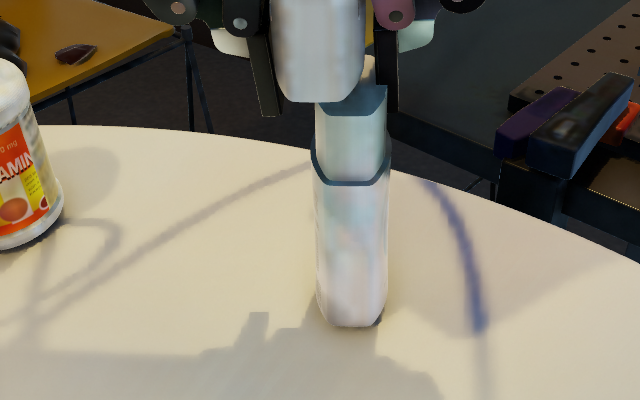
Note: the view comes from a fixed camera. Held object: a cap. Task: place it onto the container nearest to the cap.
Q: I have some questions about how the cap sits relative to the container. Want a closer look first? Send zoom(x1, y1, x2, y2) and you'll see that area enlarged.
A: zoom(200, 0, 460, 260)
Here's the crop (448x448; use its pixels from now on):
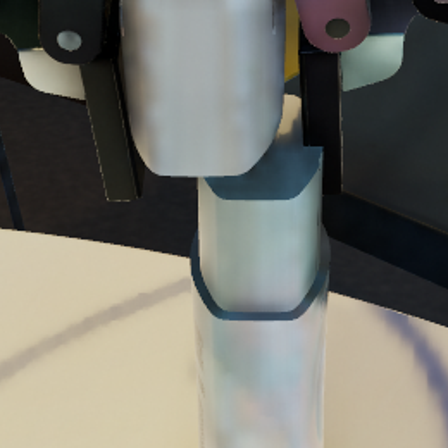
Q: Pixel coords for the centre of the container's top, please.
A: [259, 143]
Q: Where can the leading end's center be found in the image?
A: [206, 109]
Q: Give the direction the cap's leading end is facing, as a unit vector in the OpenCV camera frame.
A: [0.04, 0.75, 0.67]
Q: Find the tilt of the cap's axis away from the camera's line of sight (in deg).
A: 59
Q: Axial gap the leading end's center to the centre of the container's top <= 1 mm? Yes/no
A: No
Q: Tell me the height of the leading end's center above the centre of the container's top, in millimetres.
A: 7.5
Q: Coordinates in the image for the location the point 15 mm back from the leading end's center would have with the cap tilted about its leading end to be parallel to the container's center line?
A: [204, 36]
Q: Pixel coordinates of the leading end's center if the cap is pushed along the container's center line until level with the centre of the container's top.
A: [208, 143]
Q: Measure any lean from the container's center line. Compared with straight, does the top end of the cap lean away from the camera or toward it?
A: toward
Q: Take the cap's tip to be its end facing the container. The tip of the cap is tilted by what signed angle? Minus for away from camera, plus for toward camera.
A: -2°
